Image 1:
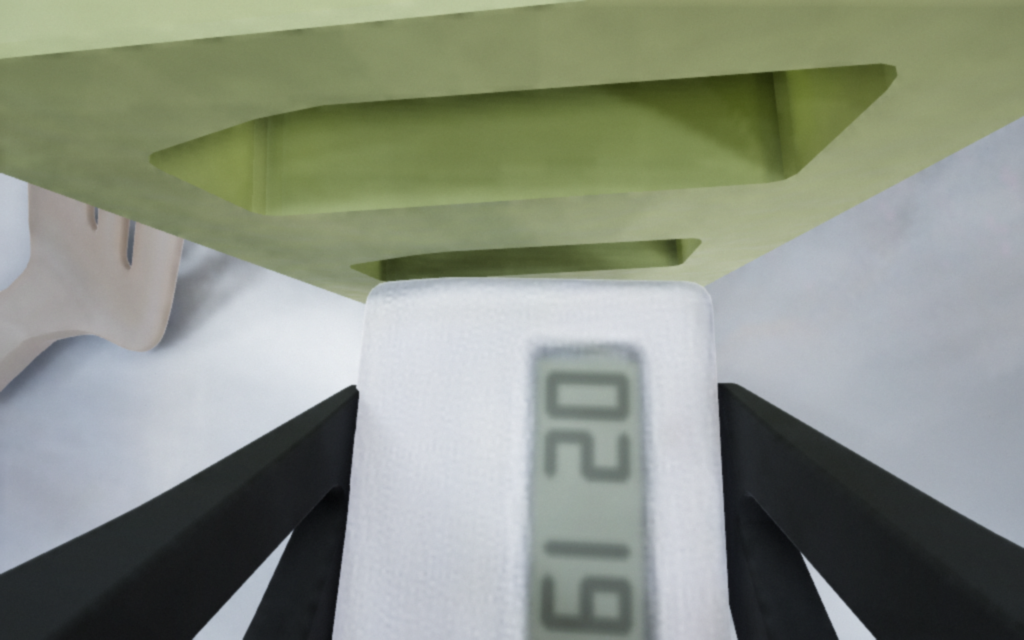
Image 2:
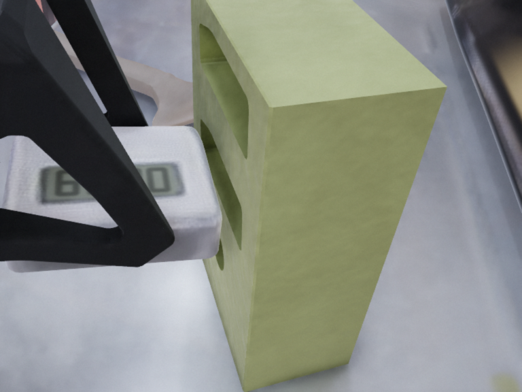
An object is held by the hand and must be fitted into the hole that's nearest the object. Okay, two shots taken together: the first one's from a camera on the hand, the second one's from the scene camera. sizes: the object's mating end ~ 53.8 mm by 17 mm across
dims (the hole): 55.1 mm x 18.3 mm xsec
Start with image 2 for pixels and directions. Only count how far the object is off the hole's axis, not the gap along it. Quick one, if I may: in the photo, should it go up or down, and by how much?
Up, 1.6 mm
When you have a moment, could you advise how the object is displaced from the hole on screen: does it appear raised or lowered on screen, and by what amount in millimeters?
Lowered, 1.6 mm
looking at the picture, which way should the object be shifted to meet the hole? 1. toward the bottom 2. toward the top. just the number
2
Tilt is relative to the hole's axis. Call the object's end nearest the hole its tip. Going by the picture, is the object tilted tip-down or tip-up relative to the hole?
tip-down
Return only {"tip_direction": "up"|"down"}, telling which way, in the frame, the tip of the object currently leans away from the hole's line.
{"tip_direction": "down"}
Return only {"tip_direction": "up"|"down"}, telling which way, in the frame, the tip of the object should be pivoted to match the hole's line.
{"tip_direction": "up"}
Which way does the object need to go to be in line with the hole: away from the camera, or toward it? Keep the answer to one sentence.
It needs to go away from the camera.
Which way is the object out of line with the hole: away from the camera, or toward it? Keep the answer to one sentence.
It is out of line toward the camera.
